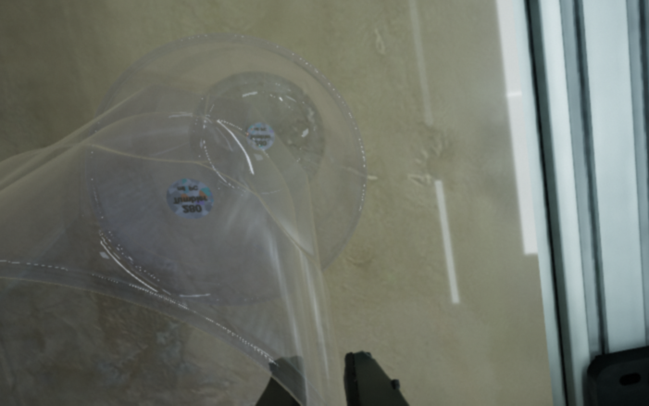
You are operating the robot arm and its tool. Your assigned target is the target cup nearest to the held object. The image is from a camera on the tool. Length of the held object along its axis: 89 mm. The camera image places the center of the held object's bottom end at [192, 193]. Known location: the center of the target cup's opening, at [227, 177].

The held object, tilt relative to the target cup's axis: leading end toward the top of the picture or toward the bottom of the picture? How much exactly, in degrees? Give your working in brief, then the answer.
Leading end at [192, 193]
50 mm back along its center line: [138, 315]
If it were straight, that would be at [131, 257]
The difference has a component of 62.0 px toward the bottom of the picture
At about 4.88 px/mm, that's 62.0 / 4.88 = 12.7 mm
Its back end leans asin(12.7 / 50) = 15° that way, so its leading end points toward the top of the picture
=> up, 15°
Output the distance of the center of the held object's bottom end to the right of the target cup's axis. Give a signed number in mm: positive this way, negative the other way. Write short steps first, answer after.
Leading end at [192, 193], target cup at [227, 177]
Gap along the axis ≈ 11.2 mm
Pushed straight in, it lands at [201, 184]
Its miss has a component of 26.9 px to the left
Scale that way ≈ 3.42 px/mm
Offset = 26.9 / 3.42 = 7.9 mm
=> -7.9
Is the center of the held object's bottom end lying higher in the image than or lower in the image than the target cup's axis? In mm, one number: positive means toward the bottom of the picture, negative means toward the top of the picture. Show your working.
Leading end at [192, 193], target cup at [227, 177]
Gap along the axis ≈ 11.2 mm
Pushed straight in, it lands at [201, 184]
Its miss has a component of 6.7 px toward the bottom of the picture
Scale that way ≈ 3.31 px/mm
Offset = 6.7 / 3.31 = 2.0 mm
=> +2.0
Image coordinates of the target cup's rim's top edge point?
[220, 40]
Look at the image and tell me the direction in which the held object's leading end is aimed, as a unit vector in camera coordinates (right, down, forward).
[-0.04, -0.46, 0.89]
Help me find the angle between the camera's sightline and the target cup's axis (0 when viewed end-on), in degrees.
16°
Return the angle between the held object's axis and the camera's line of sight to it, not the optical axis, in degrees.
31°
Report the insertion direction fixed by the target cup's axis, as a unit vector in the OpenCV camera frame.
[-0.05, -0.22, 0.97]
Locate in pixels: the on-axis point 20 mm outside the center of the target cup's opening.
[214, 193]
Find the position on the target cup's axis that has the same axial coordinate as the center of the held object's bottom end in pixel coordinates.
[220, 186]
